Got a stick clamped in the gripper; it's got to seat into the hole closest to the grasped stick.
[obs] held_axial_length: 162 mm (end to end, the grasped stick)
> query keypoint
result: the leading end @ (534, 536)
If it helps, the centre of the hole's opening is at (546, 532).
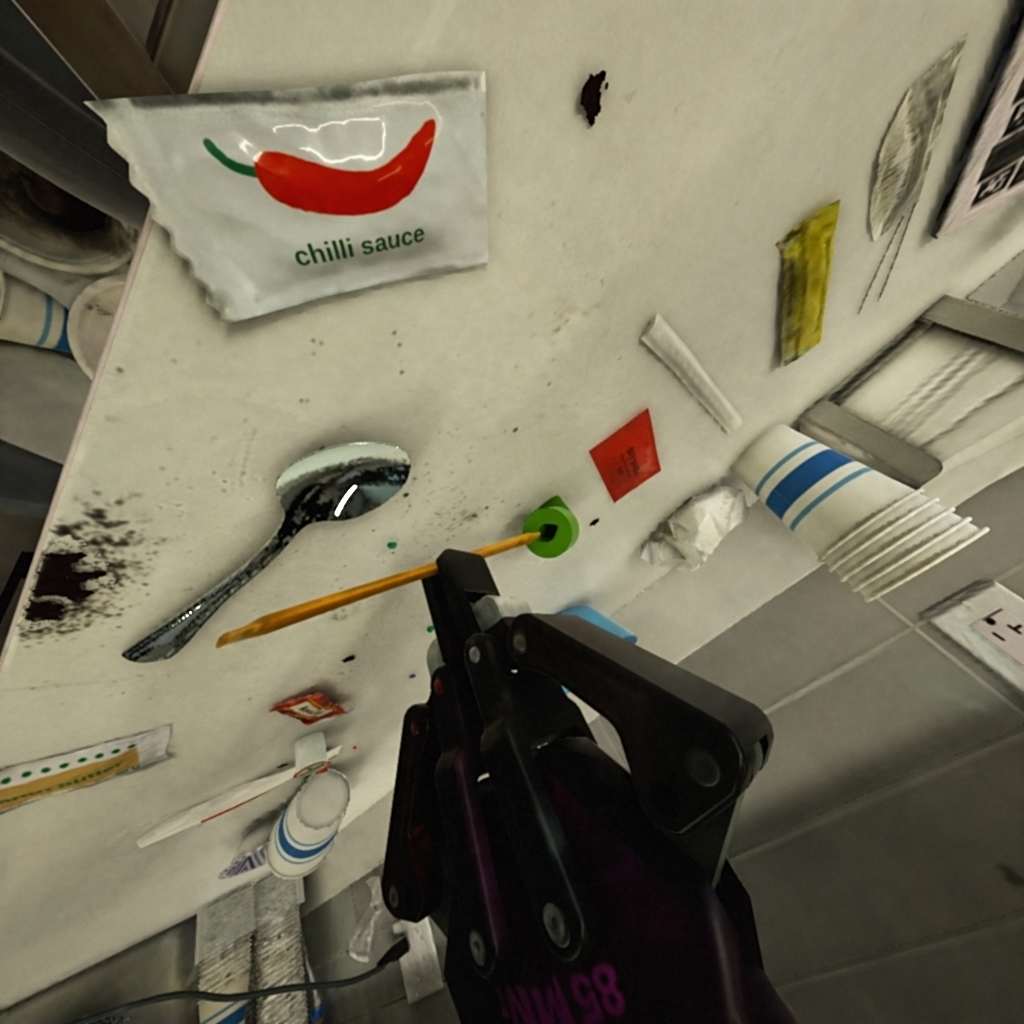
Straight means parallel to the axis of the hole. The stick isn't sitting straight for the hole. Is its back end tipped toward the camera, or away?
Away
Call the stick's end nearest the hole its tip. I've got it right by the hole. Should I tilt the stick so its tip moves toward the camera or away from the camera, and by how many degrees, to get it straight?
Tip away from the camera, 10°
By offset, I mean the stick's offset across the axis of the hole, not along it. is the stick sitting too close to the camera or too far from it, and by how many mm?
too far from the camera, 5 mm
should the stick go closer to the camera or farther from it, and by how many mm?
closer to the camera, 5 mm
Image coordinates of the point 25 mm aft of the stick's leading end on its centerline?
(515, 542)
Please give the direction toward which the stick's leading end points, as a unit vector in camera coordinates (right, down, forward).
[0.48, -0.08, 0.87]
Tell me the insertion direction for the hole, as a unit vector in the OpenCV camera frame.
[0.34, -0.03, 0.94]
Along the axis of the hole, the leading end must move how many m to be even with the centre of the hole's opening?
0.011 m
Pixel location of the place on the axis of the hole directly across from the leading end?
(542, 534)
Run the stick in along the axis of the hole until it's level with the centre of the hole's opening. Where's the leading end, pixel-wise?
(539, 534)
